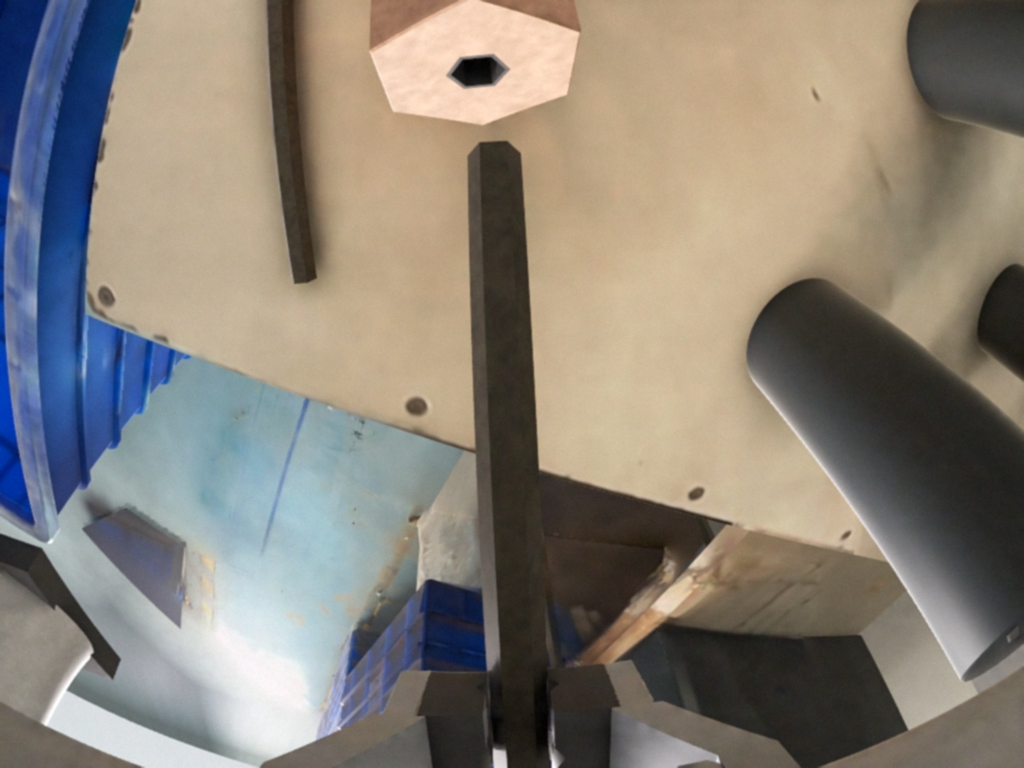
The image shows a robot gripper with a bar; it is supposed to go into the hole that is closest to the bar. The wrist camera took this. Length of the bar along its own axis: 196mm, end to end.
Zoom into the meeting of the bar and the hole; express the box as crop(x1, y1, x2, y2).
crop(270, 0, 700, 430)
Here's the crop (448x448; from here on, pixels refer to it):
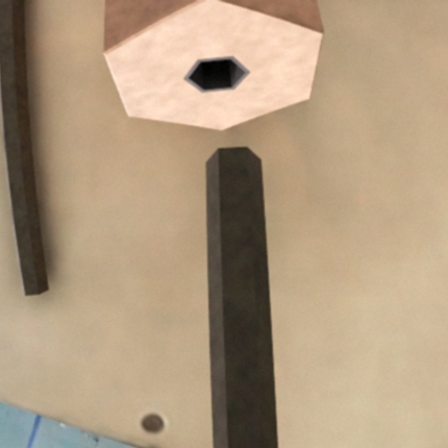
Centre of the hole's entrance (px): (216, 75)
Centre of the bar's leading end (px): (233, 160)
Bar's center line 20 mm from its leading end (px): (237, 258)
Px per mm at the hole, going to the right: 4.8
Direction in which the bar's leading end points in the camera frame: [-0.05, -0.99, 0.14]
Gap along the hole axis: 23.9 mm
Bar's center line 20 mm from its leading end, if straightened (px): (244, 262)
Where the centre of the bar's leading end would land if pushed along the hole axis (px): (222, 61)
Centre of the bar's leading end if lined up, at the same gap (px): (227, 172)
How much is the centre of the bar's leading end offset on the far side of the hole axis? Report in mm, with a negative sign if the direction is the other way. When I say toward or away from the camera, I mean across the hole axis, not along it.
-4.7
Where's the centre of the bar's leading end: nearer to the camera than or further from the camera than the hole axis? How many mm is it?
Nearer, 4.7 mm
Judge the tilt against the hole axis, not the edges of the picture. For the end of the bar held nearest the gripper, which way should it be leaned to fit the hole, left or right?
right
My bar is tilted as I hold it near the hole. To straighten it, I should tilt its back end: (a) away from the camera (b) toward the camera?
a
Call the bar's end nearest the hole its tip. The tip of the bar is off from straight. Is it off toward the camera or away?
away
